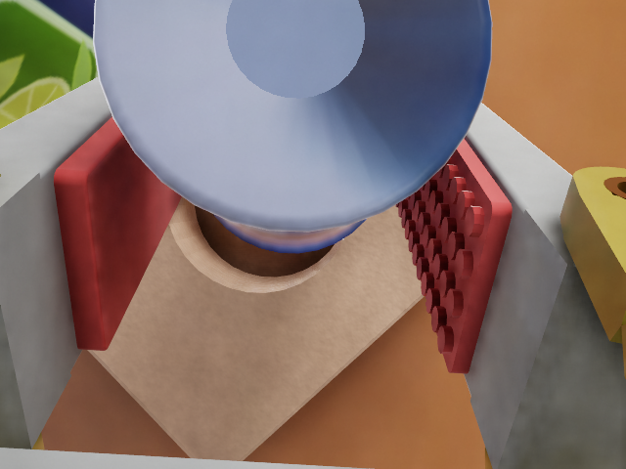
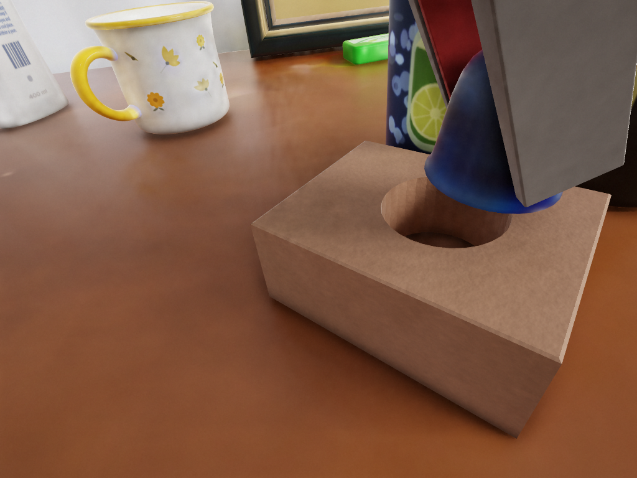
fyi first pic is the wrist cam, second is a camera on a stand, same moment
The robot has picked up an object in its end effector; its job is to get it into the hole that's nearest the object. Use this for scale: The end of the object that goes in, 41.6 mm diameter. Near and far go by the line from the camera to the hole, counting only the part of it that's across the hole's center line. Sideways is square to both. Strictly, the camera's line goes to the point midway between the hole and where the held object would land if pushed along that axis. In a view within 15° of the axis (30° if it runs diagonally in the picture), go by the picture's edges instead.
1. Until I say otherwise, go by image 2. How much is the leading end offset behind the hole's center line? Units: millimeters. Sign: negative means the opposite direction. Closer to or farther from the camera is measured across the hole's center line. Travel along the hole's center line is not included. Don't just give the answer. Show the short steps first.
Leading end at [490, 173], hole at [443, 207]
Gap along the axis ≈ 17.6 mm
Pushed straight in, it lands at [480, 217]
Its miss has a component of 4.8 px toward the viewer
Scale that way ≈ 1.57 px/mm
Offset = 4.8 / 1.57 = 3.1 mm
Final answer: -3.1
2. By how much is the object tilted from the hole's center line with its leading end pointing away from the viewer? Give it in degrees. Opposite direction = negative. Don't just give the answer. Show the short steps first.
Leading end at [490, 173]
10 mm back along its center line: [500, 145]
If it were straight, that would be at [497, 144]
The difference has a component of 0.3 px toward the viewer
At about 1.42 px/mm, that's 0.3 / 1.42 = 0.2 mm
Its back end leans asin(0.2 / 10) = 1° that way, so its leading end points away from the viewer
Final answer: 1
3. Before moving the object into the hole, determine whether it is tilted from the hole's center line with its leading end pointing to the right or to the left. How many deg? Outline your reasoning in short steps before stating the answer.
Leading end at [490, 173]
10 mm back along its center line: [500, 145]
If it were straight, that would be at [497, 144]
The difference has a component of 3.4 px to the right
At about 3.6 px/mm, that's 3.4 / 3.6 = 0.9 mm
Its back end leans asin(0.9 / 10) = 5° that way, so its leading end points to the left
Final answer: 5 deg left
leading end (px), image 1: [292, 155]
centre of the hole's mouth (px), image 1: [258, 199]
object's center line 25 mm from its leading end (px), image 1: [292, 133]
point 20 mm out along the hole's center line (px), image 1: [246, 199]
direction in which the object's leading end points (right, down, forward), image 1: [-0.04, 0.01, 1.00]
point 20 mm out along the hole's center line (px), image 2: [451, 158]
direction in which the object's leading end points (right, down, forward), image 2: [0.01, 0.74, 0.68]
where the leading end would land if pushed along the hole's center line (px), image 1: [296, 161]
